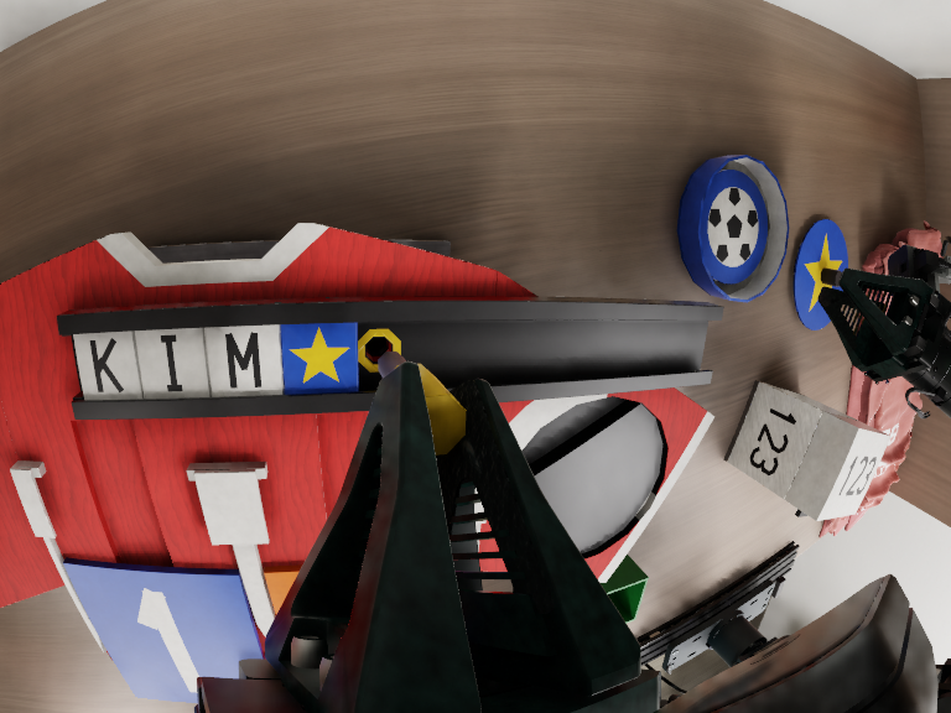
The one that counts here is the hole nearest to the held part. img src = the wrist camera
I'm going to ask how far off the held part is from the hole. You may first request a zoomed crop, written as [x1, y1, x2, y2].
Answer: [320, 260, 450, 390]
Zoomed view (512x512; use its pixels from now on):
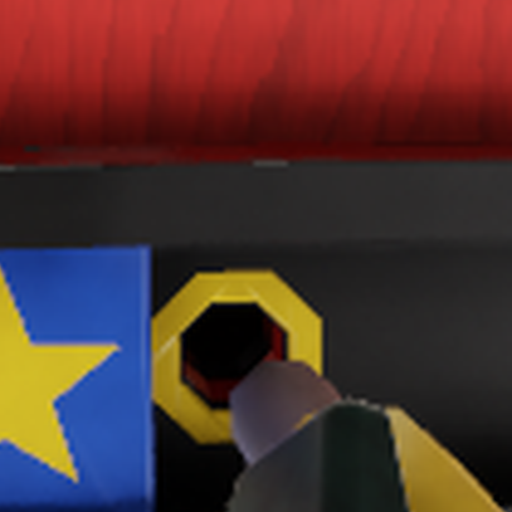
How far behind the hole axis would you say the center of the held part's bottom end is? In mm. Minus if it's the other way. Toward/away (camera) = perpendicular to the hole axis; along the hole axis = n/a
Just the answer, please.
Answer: -3
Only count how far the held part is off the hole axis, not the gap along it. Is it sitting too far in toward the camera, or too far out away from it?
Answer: Too far in toward the camera
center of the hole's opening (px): (234, 357)
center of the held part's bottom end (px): (275, 401)
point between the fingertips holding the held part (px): (454, 467)
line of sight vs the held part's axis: 20°
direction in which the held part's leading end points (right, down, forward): [-0.36, -0.27, 0.89]
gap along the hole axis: 28 mm
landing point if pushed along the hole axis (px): (240, 321)
